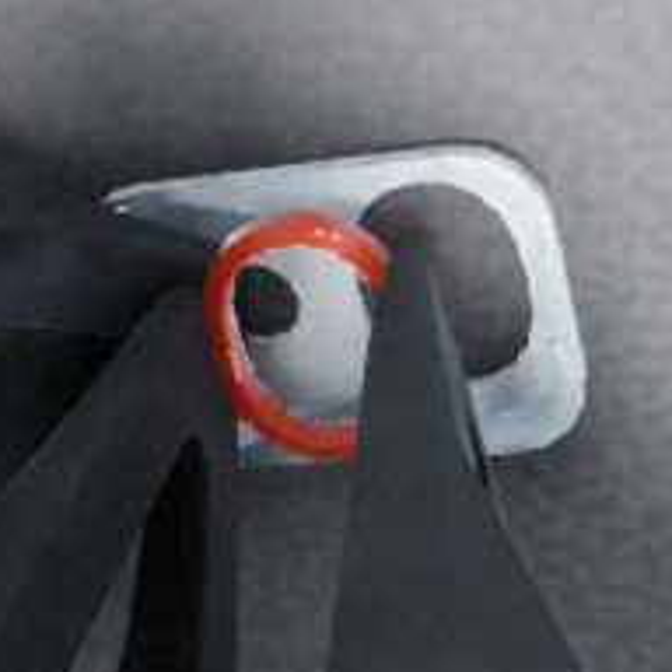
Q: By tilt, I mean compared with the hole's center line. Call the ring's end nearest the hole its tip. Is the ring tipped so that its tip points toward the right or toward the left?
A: Its tip points toward the left.
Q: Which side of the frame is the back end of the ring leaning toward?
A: Right
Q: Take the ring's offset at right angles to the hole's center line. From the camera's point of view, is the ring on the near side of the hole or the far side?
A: The near side.
